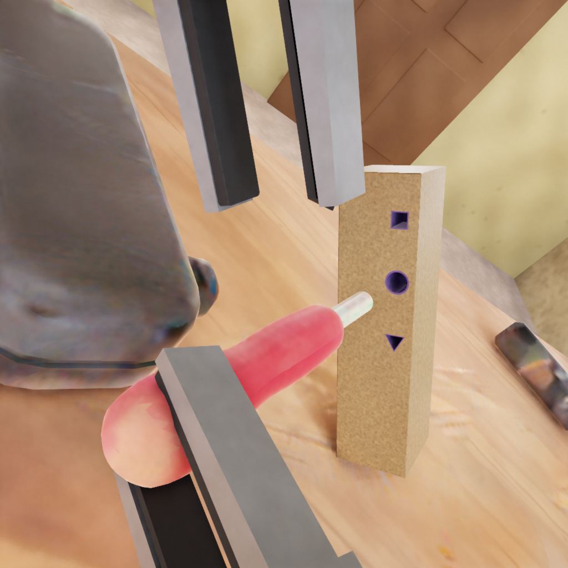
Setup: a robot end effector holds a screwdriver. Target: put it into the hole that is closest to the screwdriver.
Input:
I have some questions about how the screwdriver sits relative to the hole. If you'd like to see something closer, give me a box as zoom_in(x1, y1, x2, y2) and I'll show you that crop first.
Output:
zoom_in(310, 250, 440, 380)
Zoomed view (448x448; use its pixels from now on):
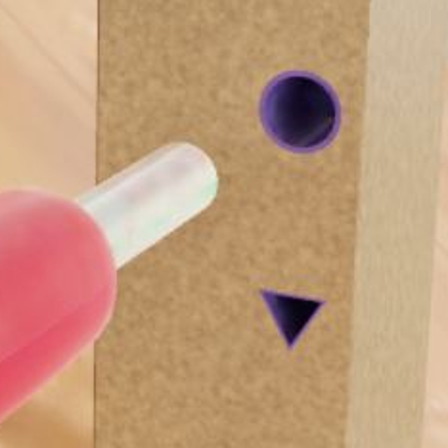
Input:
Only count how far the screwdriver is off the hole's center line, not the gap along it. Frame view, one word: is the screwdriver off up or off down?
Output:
up
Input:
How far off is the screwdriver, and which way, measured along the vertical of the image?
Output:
2 mm toward the top
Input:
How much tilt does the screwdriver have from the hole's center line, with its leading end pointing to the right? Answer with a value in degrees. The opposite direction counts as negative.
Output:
1
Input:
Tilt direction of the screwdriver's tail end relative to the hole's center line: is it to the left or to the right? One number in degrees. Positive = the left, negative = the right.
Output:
1
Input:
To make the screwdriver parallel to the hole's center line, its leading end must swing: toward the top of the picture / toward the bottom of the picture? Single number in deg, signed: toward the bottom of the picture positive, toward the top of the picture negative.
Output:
-2
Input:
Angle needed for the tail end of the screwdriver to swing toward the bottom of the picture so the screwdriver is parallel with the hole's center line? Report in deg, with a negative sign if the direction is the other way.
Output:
2
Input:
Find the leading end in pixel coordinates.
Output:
(183, 177)
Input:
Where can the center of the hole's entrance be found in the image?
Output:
(299, 112)
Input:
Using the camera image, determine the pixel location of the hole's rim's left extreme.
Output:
(264, 106)
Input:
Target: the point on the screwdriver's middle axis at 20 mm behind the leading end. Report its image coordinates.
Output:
(100, 229)
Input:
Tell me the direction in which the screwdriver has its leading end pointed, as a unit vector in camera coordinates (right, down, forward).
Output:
[0.52, -0.22, 0.83]
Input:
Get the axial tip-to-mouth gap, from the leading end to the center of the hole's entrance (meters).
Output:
0.035
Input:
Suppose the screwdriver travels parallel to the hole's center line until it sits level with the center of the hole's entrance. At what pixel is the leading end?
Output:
(292, 96)
